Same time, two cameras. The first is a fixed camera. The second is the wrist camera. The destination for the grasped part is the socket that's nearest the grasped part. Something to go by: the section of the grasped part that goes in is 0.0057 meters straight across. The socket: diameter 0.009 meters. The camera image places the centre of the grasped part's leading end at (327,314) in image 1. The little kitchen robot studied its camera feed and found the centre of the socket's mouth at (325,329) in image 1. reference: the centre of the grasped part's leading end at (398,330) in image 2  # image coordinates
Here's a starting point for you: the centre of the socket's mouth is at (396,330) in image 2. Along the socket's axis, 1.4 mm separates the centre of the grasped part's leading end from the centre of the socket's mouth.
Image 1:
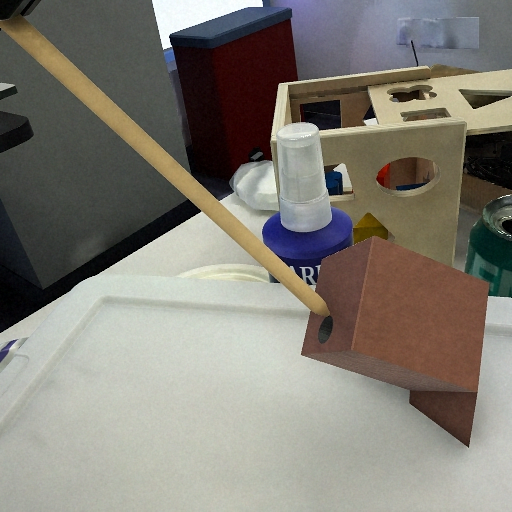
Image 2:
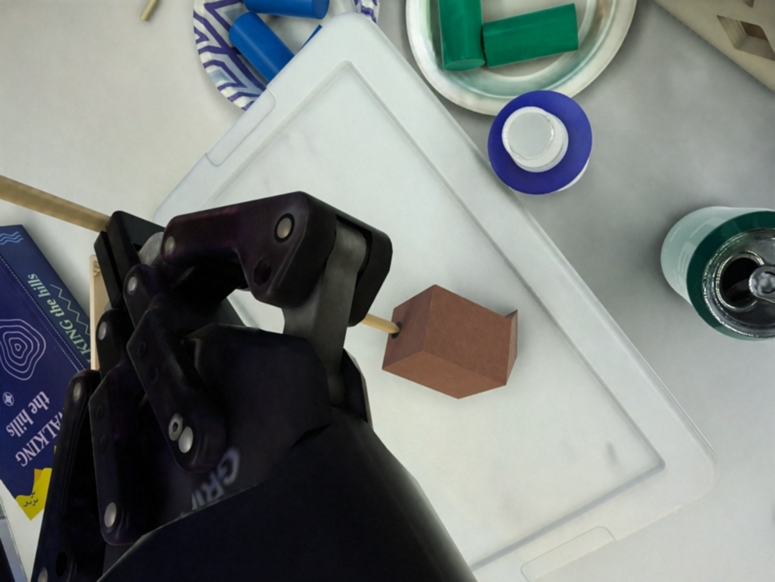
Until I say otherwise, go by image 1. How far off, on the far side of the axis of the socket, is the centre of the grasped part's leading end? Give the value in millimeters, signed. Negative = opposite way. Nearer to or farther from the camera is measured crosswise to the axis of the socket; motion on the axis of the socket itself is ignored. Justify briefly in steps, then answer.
Image 1: leading end at (327,314), socket at (325,329)
Image 2: leading end at (398,330), socket at (396,330)
Let g be the gap along the axis, d the offset away from image 1's camera, and s the offset downward in image 1
s ≈ -5.0 mm
In image 1 it looks 0.9 mm out along the axis: 0.9 g + 0.44 d + 0.01 s = 0.9
In image 2 it looks -0.3 mm across the axis (down is positive): -0.98 d + 0.21 s = -0.3
Solving: g = 1.4 mm, d = -0.8 mm
=> -0.8
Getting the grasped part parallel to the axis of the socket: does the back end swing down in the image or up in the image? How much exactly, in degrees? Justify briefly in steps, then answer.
Leading end at (327,314)
50 mm back along its center line: (223,218)
If it were straight, that would be at (191,266)
The difference has a component of 55.5 px up in the image
At about 3.19 px/mm, that's 55.5 / 3.19 = 17.4 mm
Its back end leans asin(17.4 / 50) = 20° that way, so its leading end points down in the image
=> Down, 20°
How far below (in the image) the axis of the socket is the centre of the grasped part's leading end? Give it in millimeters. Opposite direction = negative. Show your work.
Leading end at (327,314), socket at (325,329)
Gap along the axis ≈ 1.4 mm
Pushed straight in, it lands at (331,316)
Its miss has a component of 14.6 px up in the image
Scale that way ≈ 2.92 px/mm
Offset = 14.6 / 2.92 = 5.0 mm
=> -5.0
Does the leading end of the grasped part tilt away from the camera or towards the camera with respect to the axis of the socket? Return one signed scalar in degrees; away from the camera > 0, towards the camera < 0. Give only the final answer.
7
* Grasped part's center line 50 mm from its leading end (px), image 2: (324,303)
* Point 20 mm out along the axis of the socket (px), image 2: (362,316)
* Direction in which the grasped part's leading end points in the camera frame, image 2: [0.67, 0.28, 0.69]
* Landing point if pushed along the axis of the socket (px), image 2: (400,331)
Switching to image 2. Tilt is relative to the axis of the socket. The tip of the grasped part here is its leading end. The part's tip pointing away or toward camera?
away
